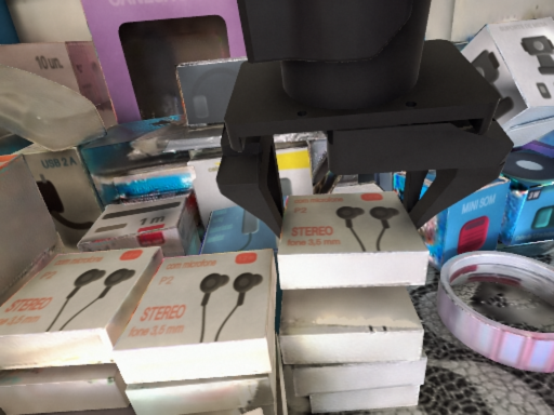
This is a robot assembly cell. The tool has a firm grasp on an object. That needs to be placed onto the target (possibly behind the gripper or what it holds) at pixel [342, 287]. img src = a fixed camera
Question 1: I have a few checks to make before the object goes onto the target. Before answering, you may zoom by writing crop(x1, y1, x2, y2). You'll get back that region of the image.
crop(220, 105, 530, 415)
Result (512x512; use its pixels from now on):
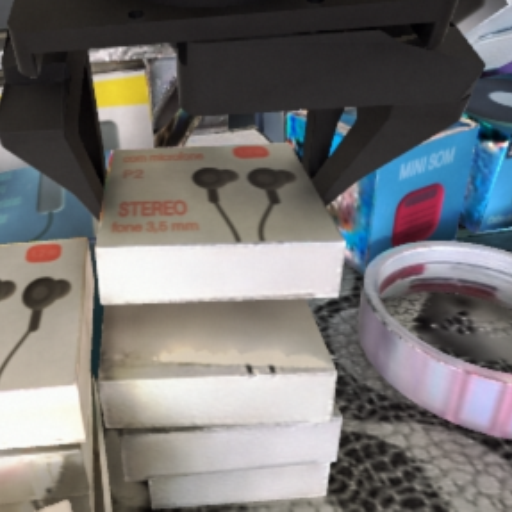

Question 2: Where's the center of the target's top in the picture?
(202, 301)

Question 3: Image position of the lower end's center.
(205, 239)

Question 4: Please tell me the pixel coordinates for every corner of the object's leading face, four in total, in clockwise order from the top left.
(113, 195), (285, 189), (339, 302), (100, 305)

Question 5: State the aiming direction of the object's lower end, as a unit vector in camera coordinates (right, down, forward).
[0.09, 0.89, 0.44]

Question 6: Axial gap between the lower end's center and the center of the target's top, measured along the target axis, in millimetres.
17.7 mm

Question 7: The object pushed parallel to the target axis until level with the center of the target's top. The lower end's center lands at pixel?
(207, 276)

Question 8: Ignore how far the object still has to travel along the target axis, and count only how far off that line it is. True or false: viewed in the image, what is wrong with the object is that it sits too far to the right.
True

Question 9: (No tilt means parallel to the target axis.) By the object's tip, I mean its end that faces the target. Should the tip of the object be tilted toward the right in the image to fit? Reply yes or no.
yes

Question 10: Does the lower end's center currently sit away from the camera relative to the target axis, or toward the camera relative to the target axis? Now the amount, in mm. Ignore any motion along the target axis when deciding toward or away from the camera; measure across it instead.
away, 15.2 mm

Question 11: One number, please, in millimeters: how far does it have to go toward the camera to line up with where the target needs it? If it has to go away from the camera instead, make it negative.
+15.2 mm

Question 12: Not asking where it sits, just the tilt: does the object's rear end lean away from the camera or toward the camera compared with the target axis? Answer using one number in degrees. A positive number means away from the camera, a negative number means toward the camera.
0

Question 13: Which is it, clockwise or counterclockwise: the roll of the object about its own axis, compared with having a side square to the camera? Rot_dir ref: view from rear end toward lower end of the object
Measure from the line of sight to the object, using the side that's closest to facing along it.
counterclockwise
